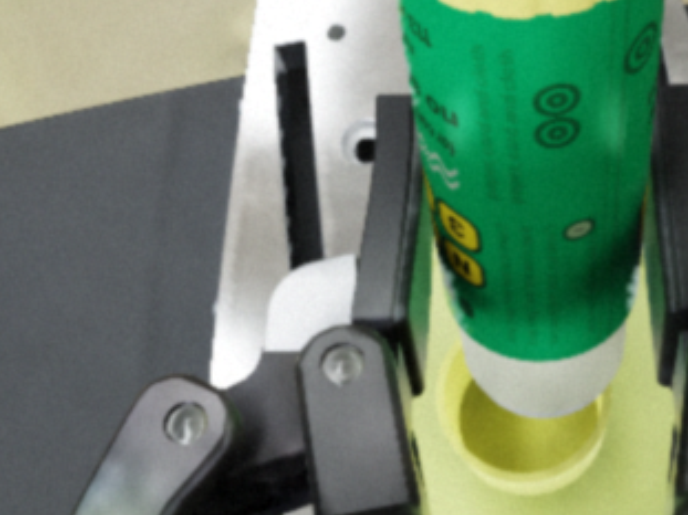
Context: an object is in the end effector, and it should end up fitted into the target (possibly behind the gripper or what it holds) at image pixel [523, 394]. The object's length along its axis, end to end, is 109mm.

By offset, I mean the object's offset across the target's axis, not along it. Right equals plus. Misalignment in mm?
3.7 mm

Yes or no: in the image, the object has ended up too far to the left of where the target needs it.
No

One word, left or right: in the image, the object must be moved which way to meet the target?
left

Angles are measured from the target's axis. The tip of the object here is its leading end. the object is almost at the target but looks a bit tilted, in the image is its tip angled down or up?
its tip is angled down.

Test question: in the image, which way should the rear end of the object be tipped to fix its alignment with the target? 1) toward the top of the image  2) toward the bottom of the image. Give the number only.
2

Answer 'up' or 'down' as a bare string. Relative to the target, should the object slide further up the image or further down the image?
down
